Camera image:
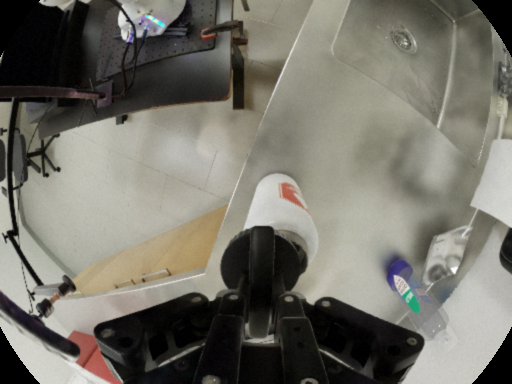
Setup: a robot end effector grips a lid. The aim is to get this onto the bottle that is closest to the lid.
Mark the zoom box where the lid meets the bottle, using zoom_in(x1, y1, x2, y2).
zoom_in(160, 150, 360, 350)
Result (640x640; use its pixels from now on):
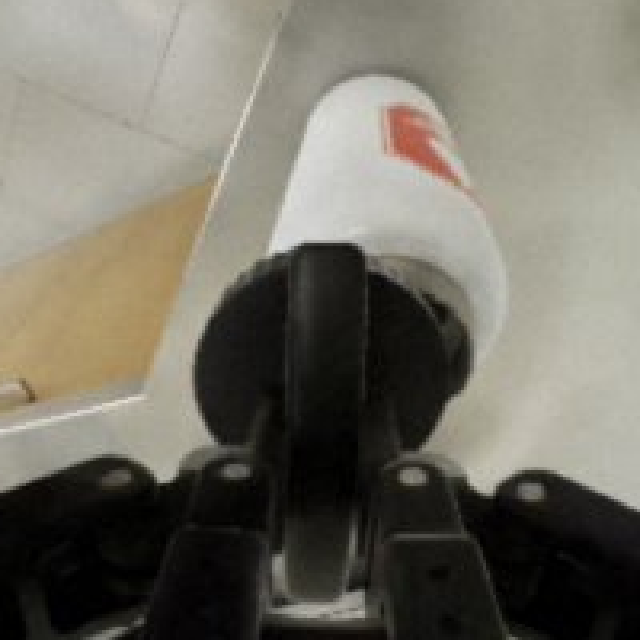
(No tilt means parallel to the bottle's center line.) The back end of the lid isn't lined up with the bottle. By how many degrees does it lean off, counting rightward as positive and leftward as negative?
+4°
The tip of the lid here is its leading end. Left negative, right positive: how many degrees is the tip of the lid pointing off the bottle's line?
-4°
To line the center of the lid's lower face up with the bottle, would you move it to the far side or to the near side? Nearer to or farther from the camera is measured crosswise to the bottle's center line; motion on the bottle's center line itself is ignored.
far side
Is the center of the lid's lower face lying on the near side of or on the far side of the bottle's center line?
near side
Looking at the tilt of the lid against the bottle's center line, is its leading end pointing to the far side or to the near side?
far side
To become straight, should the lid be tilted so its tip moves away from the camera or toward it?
It should be tilted so its tip moves toward the camera.
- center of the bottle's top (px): (385, 363)
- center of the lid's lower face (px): (321, 357)
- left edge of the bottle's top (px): (293, 359)
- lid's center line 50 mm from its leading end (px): (322, 440)
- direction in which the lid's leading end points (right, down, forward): [0.01, -0.03, 1.00]
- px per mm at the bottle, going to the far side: 2.5
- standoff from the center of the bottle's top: 10 mm
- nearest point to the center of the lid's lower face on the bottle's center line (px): (386, 383)
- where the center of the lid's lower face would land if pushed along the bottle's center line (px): (323, 338)
